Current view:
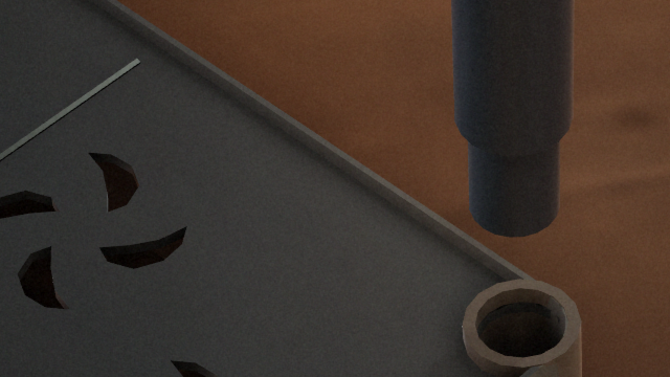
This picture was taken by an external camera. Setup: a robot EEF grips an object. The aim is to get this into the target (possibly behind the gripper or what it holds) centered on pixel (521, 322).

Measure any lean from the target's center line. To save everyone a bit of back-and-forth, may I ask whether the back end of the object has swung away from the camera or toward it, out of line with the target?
Toward
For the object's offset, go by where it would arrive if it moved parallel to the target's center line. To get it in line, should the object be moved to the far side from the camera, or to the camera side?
To the camera side, 4 mm.
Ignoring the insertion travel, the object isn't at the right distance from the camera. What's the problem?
It's too far from the camera.
